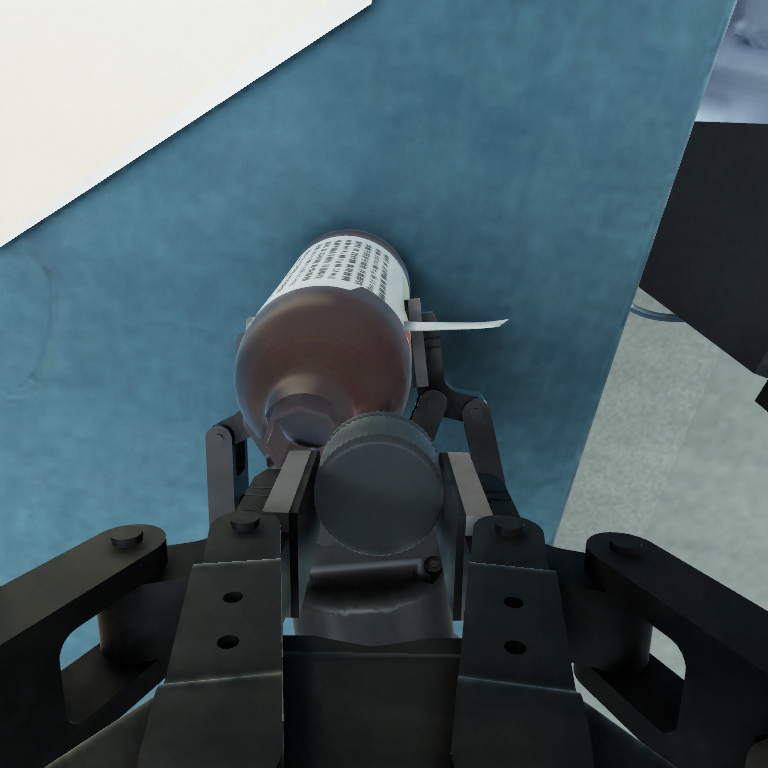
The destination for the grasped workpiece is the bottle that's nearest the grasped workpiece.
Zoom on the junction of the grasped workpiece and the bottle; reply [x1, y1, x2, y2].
[140, 140, 590, 590]
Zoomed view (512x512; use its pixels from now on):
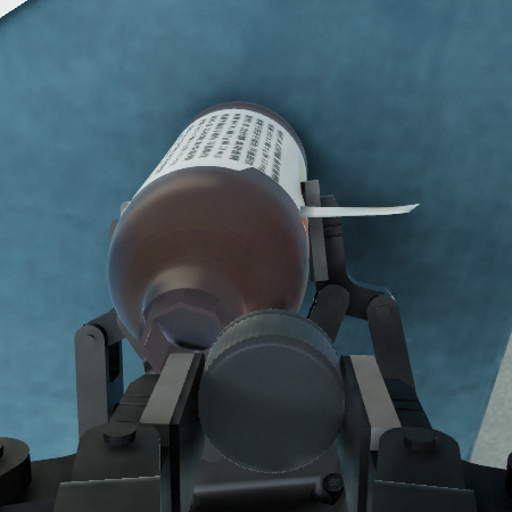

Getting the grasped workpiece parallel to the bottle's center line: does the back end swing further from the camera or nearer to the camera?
further

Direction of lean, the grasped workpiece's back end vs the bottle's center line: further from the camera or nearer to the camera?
nearer

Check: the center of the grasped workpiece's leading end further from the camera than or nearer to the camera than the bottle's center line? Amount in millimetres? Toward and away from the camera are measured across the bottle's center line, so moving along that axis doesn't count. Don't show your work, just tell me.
13 mm nearer

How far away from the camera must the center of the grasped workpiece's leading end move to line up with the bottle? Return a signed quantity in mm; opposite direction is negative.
13
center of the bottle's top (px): [185, 344]
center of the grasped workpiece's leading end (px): [273, 373]
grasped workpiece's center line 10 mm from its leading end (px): [272, 390]
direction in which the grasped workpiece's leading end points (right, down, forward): [0.01, -0.24, 0.97]
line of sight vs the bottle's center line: 29 degrees
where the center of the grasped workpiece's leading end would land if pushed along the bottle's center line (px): [276, 317]
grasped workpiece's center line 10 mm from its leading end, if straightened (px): [271, 397]
